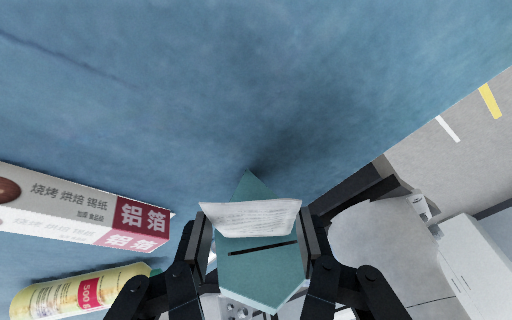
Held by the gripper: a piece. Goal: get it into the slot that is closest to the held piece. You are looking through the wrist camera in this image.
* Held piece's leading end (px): (257, 236)
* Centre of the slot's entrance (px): (263, 248)
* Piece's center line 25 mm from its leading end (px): (255, 230)
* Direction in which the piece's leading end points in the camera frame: [0.05, 0.46, 0.89]
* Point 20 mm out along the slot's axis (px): (263, 239)
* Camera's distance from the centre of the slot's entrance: 24.0 cm
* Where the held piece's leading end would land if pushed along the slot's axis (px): (257, 241)
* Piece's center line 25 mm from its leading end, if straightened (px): (257, 223)
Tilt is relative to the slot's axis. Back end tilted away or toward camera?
toward
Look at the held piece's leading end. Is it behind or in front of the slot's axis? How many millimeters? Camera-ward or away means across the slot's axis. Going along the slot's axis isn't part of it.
5.3 mm behind
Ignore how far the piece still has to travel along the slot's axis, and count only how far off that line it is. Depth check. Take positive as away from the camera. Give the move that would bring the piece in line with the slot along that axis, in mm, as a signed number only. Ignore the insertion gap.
-5.3
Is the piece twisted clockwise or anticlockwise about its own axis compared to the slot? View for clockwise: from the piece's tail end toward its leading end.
Clockwise
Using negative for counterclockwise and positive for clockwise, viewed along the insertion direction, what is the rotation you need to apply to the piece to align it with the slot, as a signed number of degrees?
-9°
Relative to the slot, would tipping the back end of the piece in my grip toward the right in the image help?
Yes
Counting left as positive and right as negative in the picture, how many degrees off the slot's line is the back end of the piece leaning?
2°
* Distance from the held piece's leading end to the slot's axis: 8.0 mm
